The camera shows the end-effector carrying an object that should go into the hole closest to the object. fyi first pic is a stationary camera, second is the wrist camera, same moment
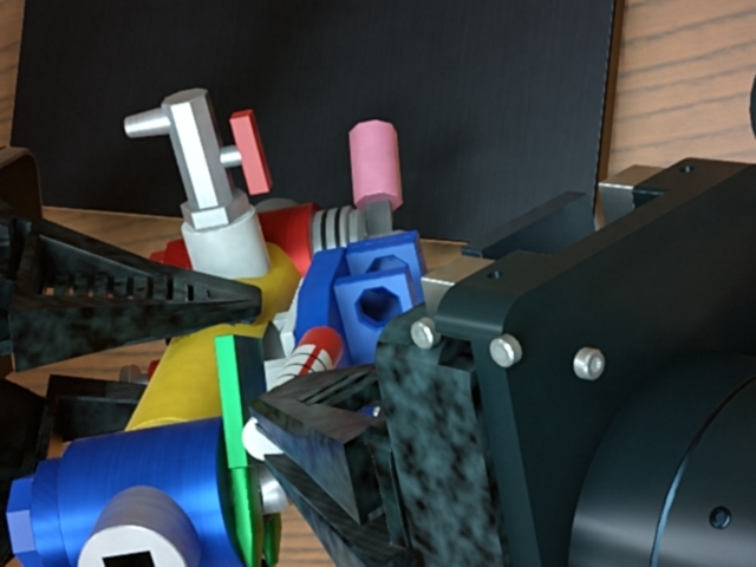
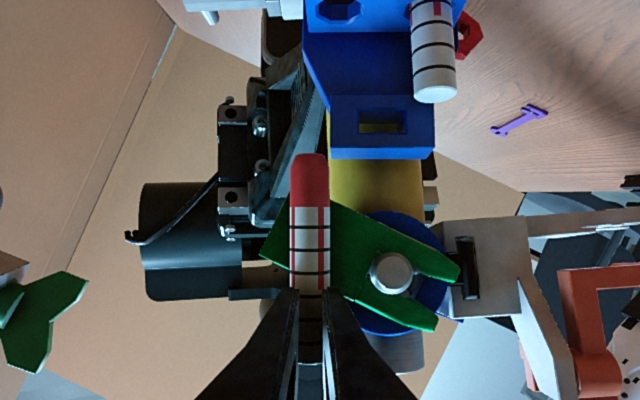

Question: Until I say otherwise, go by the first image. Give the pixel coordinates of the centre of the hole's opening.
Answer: [378, 308]
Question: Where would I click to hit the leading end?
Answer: [325, 340]
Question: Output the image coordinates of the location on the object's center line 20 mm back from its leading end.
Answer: [300, 381]
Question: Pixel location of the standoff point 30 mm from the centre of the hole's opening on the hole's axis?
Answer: [362, 362]
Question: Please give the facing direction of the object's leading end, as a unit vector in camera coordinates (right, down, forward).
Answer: [0.23, -0.38, 0.90]
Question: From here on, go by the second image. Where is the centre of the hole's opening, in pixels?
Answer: [339, 10]
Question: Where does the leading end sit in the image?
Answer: [309, 154]
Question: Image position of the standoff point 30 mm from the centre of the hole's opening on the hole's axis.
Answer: [340, 140]
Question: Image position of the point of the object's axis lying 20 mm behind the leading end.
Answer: [309, 242]
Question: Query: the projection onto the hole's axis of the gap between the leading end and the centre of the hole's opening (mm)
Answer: 31.6
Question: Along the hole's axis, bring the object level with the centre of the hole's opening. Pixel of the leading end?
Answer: [309, 26]
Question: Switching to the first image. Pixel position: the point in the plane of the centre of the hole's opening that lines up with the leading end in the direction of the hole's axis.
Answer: [345, 285]
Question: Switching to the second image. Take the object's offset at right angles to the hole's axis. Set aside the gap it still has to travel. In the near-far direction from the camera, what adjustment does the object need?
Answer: Move it nearer the camera.
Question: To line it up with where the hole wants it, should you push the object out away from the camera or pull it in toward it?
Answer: Pull in
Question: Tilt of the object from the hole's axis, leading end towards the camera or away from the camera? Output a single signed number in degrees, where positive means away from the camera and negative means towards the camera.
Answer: -6
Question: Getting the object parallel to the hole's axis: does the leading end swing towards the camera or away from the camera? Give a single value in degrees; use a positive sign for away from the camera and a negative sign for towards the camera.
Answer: 6
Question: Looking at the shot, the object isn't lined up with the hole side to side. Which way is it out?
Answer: Left
